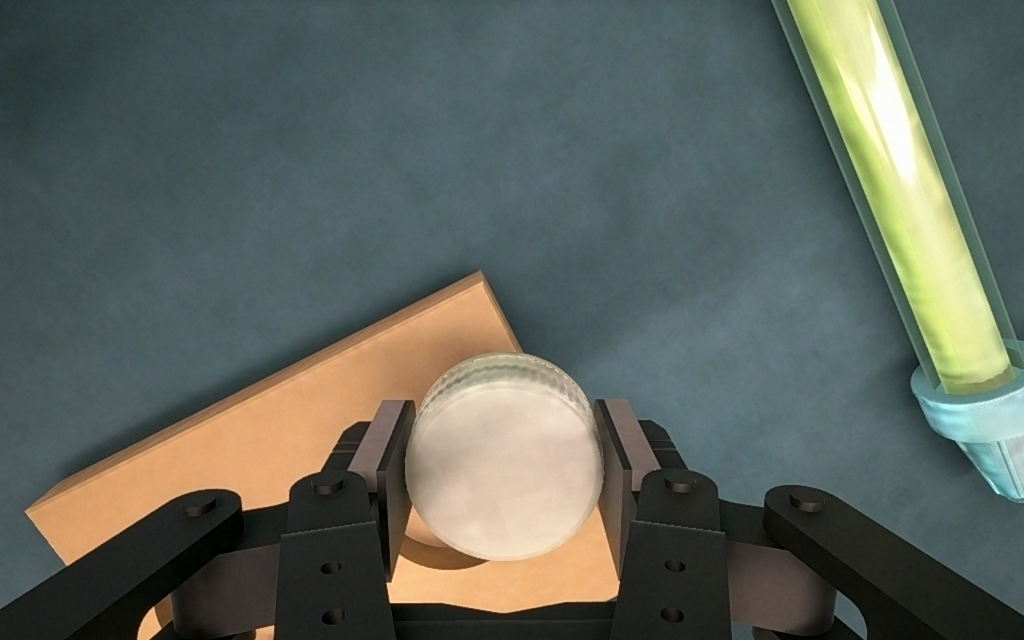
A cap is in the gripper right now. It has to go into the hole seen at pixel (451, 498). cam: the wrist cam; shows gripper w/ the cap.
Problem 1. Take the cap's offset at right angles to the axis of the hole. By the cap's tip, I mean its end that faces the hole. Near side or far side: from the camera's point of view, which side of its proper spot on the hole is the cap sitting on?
Near side
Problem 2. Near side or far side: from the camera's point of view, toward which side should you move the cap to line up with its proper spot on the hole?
Far side
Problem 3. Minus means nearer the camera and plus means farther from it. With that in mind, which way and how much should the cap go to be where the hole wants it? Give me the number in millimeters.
+26.6 mm
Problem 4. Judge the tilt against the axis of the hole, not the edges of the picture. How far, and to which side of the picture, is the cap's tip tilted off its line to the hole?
5° to the right
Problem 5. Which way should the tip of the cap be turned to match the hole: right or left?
Left
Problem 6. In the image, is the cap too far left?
No
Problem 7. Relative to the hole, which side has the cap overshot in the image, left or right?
Right
